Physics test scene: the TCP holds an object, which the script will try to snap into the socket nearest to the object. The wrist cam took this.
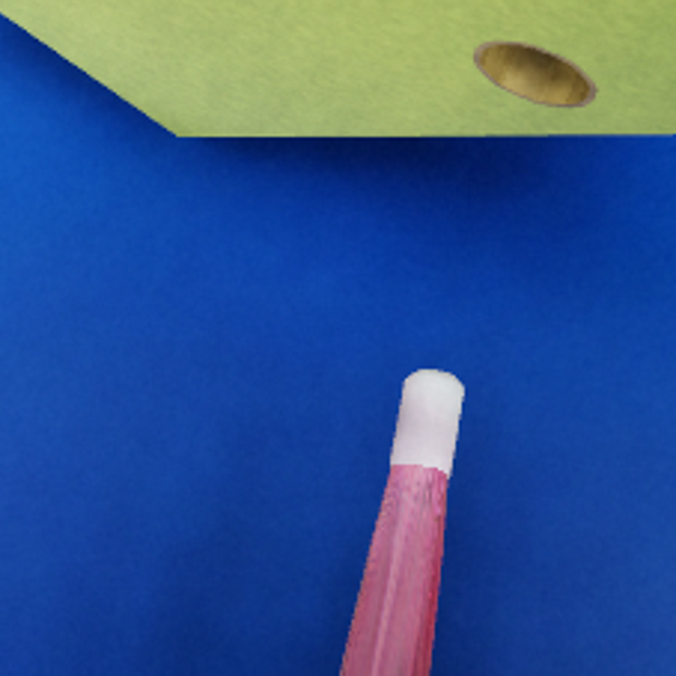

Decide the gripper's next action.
Swing the object's tail end 9.9° left and 4.2° to the far side, pivoting on its leading end. Then push it straight in.
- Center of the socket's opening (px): (534, 75)
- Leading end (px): (436, 374)
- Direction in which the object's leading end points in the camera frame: [0.16, -0.87, 0.46]
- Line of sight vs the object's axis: 73.5°
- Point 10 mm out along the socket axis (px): (499, 170)
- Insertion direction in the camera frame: [0.33, -0.86, 0.39]
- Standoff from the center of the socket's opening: 29.1 mm
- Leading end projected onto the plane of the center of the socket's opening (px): (544, 77)
